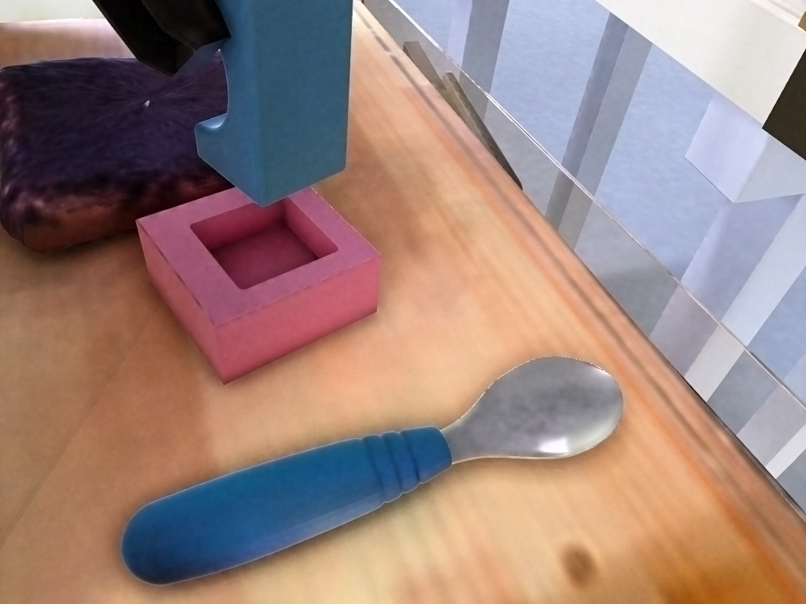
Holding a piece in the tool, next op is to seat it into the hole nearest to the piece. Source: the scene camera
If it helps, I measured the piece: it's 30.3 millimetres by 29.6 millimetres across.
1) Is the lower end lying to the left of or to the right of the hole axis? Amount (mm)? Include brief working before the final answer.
Lower end at [272, 164], hole at [263, 237]
Gap along the axis ≈ 24.3 mm
Pushed straight in, it lands at [276, 231]
Its miss has a component of 13.3 px right
Scale that way ≈ 3.35 px/mm
Offset = 13.3 / 3.35 = 4.0 mm
=> 4.0 mm right
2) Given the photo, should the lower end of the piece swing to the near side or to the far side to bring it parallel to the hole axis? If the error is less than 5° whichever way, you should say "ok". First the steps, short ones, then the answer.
Lower end at [272, 164]
30 mm back along its center line: [267, 62]
If it were straight, that would be at [266, 61]
The difference has a component of 0.9 px to the near side
At about 1.87 px/mm, that's 0.9 / 1.87 = 0.5 mm
Its top leans asin(0.5 / 30) = 1° that way, so its lower end points to the far side
=> ok
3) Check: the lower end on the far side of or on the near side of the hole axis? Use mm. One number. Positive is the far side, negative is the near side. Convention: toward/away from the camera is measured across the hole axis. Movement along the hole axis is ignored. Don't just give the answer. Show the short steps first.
Lower end at [272, 164], hole at [263, 237]
Gap along the axis ≈ 24.3 mm
Pushed straight in, it lands at [276, 231]
Its miss has a component of 5.4 px to the far side
Scale that way ≈ 2.11 px/mm
Offset = 5.4 / 2.11 = 2.6 mm
=> 2.6
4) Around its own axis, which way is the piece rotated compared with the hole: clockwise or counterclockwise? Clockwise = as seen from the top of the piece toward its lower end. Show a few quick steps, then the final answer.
Across its lower end, its midline runs from [227, 183] to [313, 146]
Matched to the hole, that would run from [224, 179] to [317, 149]
So it's rolled about 7° counterclockwise
=> Counterclockwise
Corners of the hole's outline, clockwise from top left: [187, 225], [283, 192], [340, 250], [240, 291]
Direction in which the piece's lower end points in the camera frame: [-0.10, 0.69, 0.72]
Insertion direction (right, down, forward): [-0.09, 0.70, 0.71]
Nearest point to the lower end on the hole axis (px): [258, 169]
